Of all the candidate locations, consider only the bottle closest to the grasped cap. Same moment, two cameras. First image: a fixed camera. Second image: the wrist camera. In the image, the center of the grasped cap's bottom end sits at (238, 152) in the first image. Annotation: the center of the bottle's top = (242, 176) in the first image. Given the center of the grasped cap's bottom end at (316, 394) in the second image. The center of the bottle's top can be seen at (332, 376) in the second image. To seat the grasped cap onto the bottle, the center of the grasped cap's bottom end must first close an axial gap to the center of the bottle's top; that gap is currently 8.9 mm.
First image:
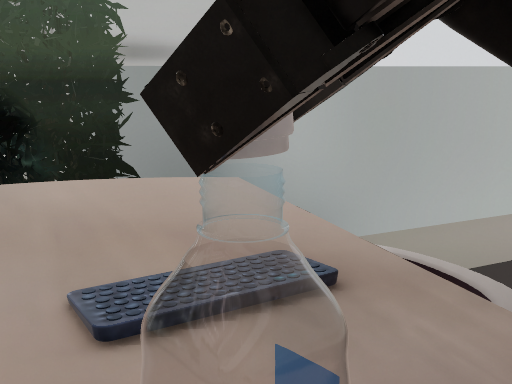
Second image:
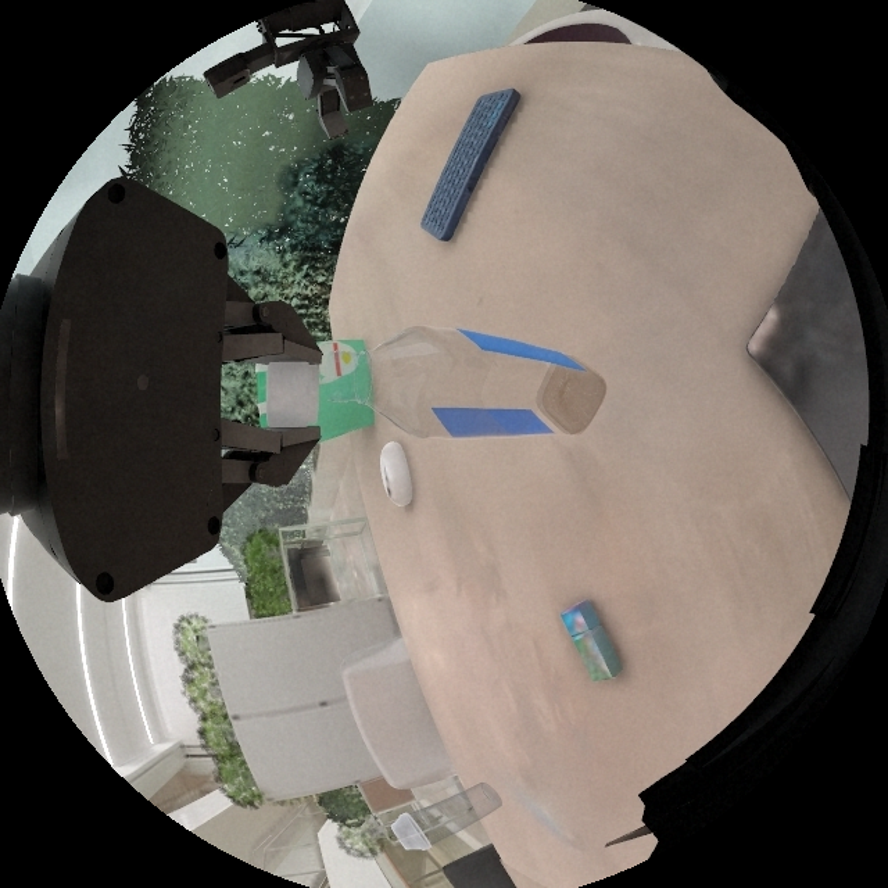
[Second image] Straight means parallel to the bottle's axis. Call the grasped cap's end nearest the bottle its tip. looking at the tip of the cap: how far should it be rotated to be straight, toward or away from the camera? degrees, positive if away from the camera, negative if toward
+4°

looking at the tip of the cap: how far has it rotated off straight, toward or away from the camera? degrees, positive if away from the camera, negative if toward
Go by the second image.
-4°

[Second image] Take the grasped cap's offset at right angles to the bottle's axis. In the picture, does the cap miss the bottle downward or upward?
It misses downward in the picture.

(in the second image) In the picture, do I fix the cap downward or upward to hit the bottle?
Fix it upward in the picture.

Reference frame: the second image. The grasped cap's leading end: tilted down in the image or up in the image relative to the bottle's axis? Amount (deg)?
0°

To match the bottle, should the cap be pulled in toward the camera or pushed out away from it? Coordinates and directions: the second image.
Pushed out

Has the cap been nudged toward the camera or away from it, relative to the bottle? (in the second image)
Toward it
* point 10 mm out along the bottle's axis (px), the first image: (241, 144)
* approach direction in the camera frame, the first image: [0.01, 0.98, 0.21]
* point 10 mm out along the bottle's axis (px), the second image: (313, 375)
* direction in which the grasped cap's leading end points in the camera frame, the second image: [0.88, -0.03, 0.48]
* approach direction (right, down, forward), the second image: [0.85, -0.04, 0.53]
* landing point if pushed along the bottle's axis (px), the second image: (333, 394)
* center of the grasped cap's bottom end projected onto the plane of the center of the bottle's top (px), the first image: (239, 182)

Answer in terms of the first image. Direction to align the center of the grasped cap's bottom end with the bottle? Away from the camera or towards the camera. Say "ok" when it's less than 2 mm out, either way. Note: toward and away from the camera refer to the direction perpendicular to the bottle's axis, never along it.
away

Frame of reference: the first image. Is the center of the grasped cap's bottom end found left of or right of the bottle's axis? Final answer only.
left
